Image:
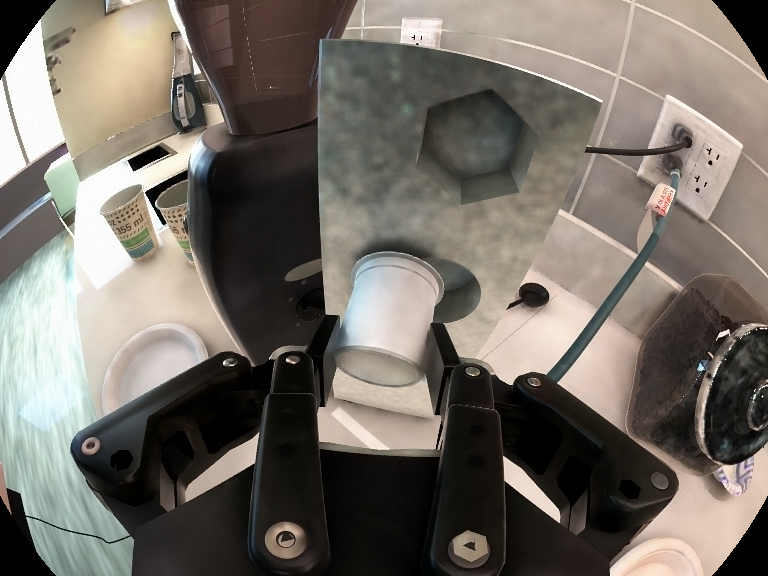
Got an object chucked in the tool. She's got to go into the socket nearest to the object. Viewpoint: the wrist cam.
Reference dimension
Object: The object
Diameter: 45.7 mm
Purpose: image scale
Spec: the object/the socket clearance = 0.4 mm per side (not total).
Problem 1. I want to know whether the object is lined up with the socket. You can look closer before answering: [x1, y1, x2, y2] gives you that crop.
[190, 150, 510, 470]
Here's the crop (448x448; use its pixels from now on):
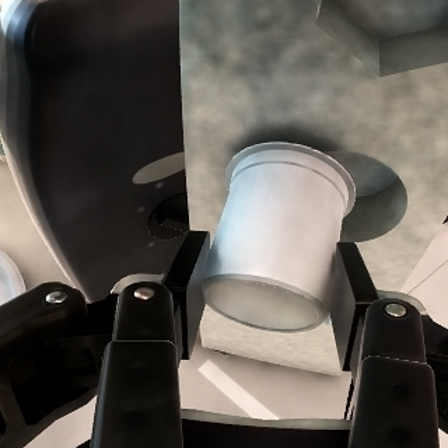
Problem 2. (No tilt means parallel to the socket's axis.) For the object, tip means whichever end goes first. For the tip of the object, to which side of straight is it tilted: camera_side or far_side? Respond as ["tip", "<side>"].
["tip", "camera_side"]
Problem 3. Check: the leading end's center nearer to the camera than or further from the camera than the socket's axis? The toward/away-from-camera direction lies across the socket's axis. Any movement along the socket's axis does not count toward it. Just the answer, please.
nearer
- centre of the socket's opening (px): (342, 201)
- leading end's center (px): (290, 187)
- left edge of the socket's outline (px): (277, 190)
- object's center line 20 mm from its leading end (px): (279, 235)
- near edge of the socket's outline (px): (353, 152)
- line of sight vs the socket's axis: 46°
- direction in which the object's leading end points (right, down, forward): [0.20, -0.77, 0.61]
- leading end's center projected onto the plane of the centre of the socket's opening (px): (290, 184)
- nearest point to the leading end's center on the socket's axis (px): (341, 205)
